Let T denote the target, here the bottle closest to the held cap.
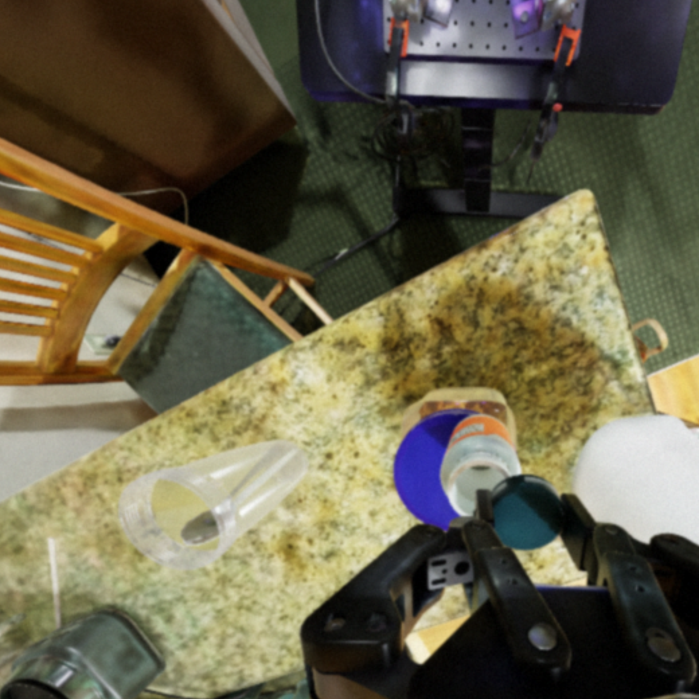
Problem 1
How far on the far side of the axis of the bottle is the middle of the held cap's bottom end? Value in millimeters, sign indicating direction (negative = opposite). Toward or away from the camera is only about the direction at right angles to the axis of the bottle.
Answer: 9
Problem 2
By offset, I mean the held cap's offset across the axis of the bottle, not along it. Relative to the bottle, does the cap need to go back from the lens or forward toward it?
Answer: Forward toward the lens, 9 mm.
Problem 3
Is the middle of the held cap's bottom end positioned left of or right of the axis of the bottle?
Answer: right
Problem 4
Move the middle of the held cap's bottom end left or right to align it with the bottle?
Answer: left
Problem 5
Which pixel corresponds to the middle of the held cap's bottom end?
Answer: (522, 505)
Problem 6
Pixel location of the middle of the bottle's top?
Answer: (480, 492)
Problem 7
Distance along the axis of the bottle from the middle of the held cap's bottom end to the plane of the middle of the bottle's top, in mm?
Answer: 5 mm
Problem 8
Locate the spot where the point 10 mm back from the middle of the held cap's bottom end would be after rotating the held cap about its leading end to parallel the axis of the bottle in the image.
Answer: (525, 514)
